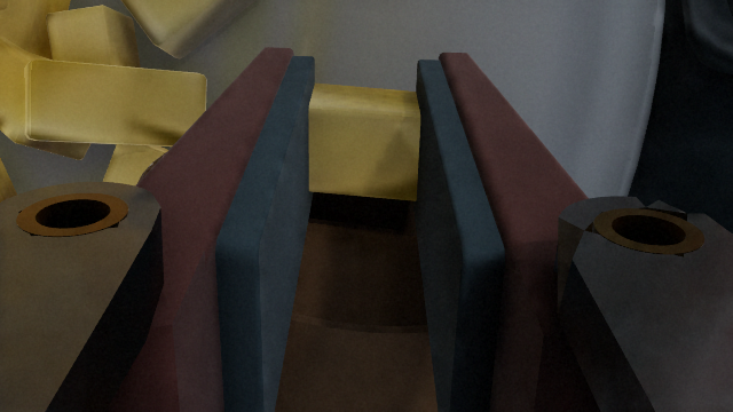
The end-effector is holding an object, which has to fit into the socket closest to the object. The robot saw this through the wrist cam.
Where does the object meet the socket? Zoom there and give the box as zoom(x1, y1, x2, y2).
zoom(240, 10, 590, 360)
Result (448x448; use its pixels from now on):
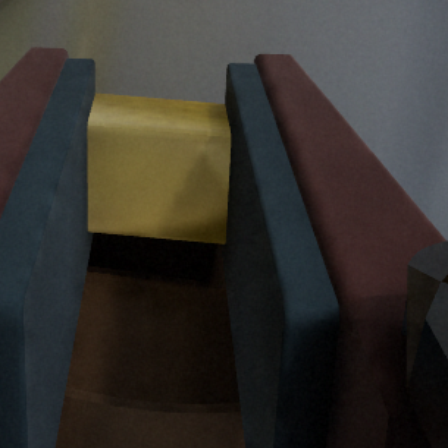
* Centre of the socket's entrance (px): x=136, y=248
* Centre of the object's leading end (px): x=146, y=217
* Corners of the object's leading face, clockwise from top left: x=66, y=189, x=237, y=204, x=236, y=248, x=46, y=231
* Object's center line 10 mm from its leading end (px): x=152, y=129
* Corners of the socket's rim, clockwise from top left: x=51, y=209, x=218, y=233, x=228, y=290, x=42, y=265
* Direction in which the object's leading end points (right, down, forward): [-0.07, 0.92, 0.39]
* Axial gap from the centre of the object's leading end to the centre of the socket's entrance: 7.8 mm
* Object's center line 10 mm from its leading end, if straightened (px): x=162, y=132
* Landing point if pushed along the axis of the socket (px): x=135, y=279
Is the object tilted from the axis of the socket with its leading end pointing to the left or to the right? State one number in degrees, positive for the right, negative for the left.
6
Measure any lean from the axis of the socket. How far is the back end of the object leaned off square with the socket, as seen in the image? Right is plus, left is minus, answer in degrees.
-6°
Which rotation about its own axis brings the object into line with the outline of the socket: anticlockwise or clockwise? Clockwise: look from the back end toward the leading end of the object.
Anticlockwise
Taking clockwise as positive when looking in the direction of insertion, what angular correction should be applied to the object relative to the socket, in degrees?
-6°
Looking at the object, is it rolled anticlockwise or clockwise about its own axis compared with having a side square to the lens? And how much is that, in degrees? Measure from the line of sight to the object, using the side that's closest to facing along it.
Clockwise, 4°
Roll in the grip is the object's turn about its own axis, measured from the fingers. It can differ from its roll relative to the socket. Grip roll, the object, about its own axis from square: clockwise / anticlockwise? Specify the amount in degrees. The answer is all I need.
Clockwise, 4°
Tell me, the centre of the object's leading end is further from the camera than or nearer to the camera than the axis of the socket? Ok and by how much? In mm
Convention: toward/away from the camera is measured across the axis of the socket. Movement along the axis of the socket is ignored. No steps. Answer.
Nearer, 7.6 mm
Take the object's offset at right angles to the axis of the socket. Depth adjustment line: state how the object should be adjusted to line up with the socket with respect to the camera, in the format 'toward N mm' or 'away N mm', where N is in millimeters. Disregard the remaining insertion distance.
away 7.6 mm
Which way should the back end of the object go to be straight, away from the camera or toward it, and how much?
Toward the camera, 4 degrees.
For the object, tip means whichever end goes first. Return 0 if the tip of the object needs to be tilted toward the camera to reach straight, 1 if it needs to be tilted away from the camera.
1
